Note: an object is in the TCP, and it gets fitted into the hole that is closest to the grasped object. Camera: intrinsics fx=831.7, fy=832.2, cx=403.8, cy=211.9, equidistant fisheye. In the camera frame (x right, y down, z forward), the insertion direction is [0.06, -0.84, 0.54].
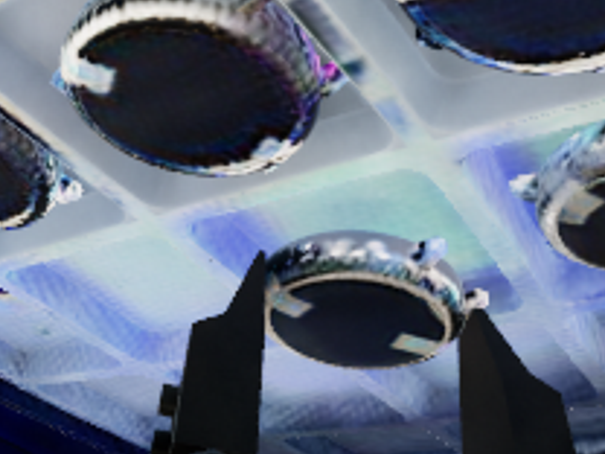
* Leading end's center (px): (361, 280)
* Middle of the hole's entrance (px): (360, 271)
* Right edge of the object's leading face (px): (456, 288)
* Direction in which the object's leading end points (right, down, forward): [0.04, -0.79, 0.61]
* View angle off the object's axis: 57°
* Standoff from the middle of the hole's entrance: 2.2 mm
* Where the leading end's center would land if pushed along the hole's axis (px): (362, 271)
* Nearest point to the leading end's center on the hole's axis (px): (359, 280)

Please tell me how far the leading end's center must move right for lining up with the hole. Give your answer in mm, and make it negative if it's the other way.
-0.4

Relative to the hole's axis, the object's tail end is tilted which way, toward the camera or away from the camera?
Toward
